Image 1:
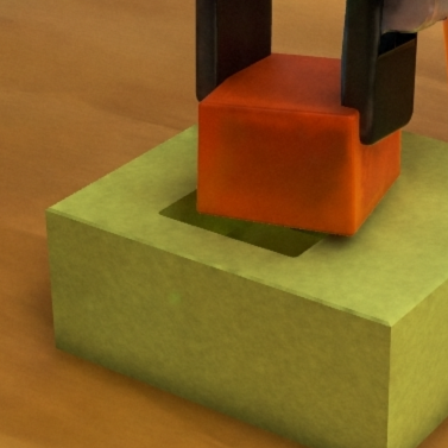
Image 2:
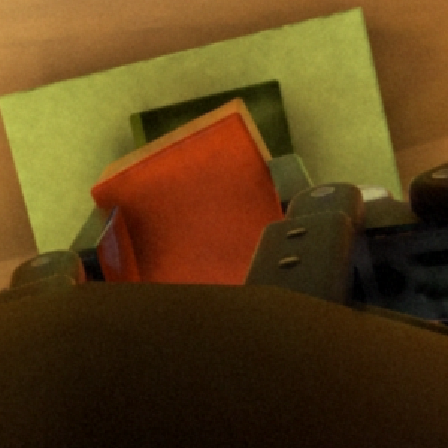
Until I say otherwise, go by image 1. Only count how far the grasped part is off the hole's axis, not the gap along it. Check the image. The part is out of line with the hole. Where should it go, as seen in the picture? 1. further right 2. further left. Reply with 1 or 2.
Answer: 2
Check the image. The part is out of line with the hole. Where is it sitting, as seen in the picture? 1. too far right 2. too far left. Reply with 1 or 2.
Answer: 1
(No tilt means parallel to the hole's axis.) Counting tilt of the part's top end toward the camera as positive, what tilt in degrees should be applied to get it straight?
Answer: 3°
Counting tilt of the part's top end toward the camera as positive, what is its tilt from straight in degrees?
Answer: -3°
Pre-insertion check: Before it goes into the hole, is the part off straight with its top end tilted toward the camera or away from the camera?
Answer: Its top end is tilted 3° away from the camera.
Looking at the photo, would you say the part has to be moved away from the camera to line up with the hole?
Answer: No
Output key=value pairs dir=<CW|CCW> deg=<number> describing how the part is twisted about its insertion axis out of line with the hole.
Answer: dir=CCW deg=14
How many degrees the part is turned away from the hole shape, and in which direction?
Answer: 14° counterclockwise
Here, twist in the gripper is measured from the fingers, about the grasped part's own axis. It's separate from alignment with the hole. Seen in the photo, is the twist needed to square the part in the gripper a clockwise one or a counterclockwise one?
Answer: It's a clockwise twist.
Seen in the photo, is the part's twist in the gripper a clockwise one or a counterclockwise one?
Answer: It's a counterclockwise twist.
